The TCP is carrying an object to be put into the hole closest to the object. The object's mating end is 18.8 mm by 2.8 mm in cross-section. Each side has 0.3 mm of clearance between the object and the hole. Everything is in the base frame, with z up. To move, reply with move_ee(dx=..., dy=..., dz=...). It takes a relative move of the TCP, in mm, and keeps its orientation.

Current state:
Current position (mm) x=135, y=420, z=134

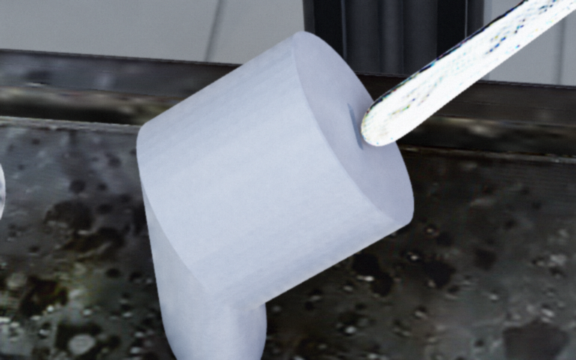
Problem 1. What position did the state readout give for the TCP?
x=135, y=420, z=134
